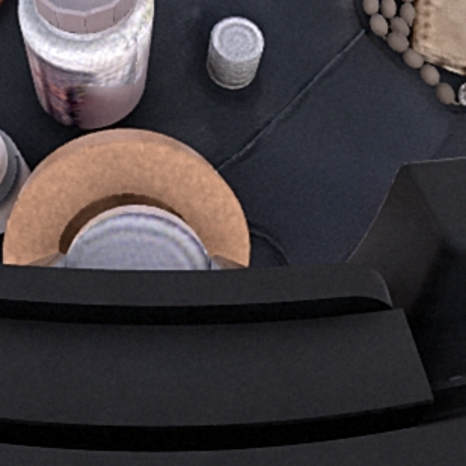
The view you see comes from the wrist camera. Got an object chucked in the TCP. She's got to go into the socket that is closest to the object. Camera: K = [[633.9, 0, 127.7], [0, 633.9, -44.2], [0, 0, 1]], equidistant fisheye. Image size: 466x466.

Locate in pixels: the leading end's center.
(137, 271)

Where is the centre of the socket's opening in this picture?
(127, 259)

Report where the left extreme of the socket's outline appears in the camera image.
(57, 269)

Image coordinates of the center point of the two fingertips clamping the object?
(132, 268)

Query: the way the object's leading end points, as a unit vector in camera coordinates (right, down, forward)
[0.03, 0.24, 0.97]

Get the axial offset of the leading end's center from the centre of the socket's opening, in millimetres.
8.7 mm

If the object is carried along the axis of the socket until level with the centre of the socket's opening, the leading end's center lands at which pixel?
(135, 259)

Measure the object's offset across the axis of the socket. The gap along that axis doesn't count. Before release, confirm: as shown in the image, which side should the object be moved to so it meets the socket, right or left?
Left

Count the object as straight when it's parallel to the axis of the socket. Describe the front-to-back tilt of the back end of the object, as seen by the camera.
Leaning toward the camera

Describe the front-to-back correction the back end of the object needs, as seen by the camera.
Leaning away from the camera

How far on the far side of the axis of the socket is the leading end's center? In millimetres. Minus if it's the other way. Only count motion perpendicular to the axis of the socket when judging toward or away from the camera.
0.6
